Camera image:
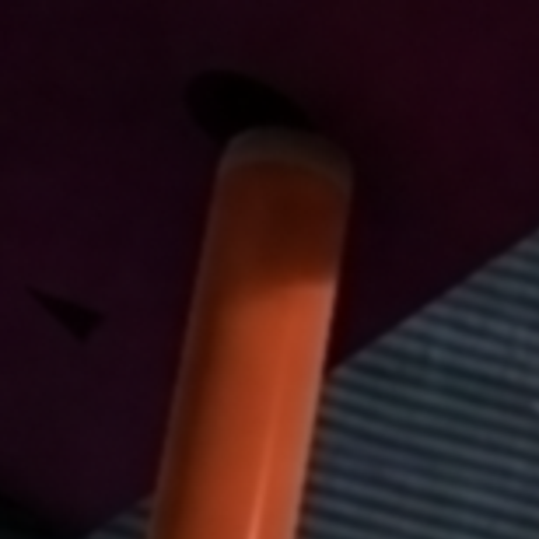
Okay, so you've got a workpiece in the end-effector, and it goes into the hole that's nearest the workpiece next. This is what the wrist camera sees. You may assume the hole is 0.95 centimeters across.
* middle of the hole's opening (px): [251, 120]
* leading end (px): [288, 161]
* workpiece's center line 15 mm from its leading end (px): [249, 377]
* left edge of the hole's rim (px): [184, 85]
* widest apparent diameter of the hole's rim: 150 px
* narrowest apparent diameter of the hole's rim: 76 px
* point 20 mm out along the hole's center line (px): [116, 379]
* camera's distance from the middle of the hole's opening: 13.1 cm
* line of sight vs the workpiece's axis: 59 deg
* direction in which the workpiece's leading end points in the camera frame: [0.18, -0.93, 0.33]
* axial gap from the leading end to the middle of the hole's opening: 2.7 mm
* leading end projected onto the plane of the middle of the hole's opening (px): [305, 127]
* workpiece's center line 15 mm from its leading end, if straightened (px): [187, 359]
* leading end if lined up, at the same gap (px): [233, 154]
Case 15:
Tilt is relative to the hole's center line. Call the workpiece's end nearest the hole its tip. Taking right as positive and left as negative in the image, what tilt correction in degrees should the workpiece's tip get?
15°
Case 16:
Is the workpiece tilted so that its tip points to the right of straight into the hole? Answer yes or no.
no
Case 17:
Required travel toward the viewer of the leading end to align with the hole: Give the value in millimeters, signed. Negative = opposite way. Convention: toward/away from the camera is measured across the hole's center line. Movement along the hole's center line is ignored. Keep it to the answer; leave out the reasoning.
-2.4
